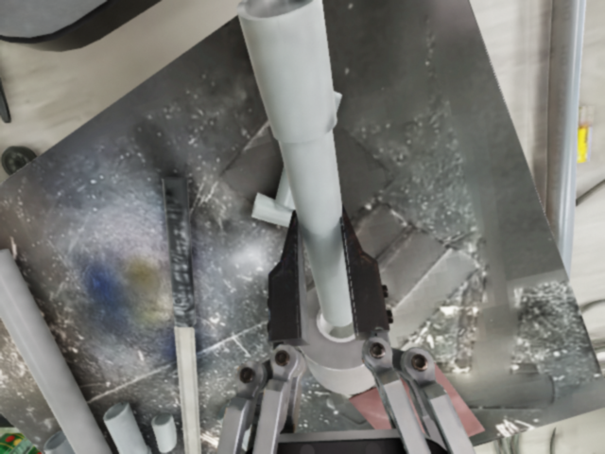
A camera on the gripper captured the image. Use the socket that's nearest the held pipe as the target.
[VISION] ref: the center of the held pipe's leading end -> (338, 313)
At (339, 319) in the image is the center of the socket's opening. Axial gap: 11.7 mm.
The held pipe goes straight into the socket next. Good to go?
No. Swing the held pipe's back end 5° to the near side, pivoting on its leading end. Then guide it straight in.
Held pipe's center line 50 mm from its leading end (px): (328, 263)
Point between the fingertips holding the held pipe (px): (318, 207)
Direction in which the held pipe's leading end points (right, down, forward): [0.18, 0.72, 0.67]
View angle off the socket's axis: 26°
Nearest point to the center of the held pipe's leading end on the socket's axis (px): (338, 311)
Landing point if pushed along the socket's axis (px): (340, 321)
